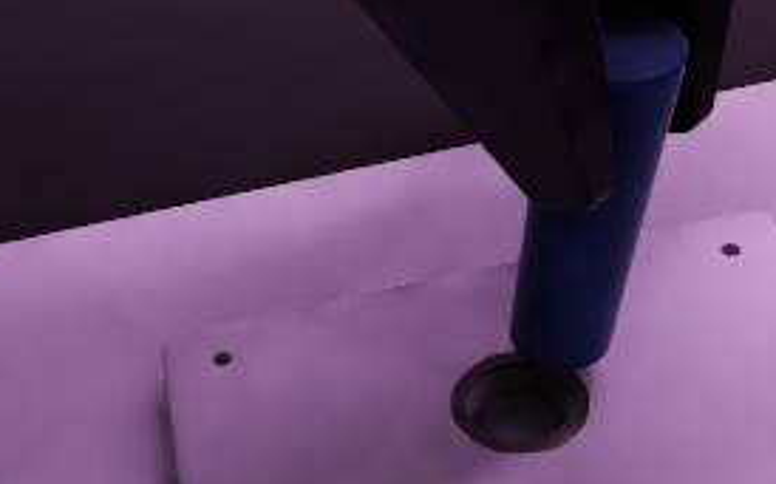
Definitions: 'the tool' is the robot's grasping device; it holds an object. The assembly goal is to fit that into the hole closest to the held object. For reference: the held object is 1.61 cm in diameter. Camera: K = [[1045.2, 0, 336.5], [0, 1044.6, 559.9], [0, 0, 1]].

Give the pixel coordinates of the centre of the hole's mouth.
(519, 400)
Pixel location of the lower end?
(559, 334)
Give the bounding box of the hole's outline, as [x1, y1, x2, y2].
[465, 363, 573, 440]
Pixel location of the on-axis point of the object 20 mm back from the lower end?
(579, 236)
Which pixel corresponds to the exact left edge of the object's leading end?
(508, 330)
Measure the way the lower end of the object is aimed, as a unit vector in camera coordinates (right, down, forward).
[0.04, 0.51, 0.86]
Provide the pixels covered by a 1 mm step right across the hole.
6.3
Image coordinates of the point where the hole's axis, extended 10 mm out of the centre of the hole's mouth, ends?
(521, 355)
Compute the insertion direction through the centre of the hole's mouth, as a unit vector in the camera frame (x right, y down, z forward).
[0.11, 0.56, 0.82]
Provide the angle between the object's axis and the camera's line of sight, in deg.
44
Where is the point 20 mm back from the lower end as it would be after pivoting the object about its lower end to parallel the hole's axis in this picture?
(569, 230)
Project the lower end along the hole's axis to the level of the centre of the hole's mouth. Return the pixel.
(556, 364)
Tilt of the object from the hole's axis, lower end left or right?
left
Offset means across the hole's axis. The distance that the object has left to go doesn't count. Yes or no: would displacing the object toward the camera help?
Yes
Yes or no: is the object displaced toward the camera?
No
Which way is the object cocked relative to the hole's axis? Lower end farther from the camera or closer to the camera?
farther
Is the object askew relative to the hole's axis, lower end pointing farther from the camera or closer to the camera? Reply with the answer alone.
farther
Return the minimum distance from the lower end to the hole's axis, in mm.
10.1
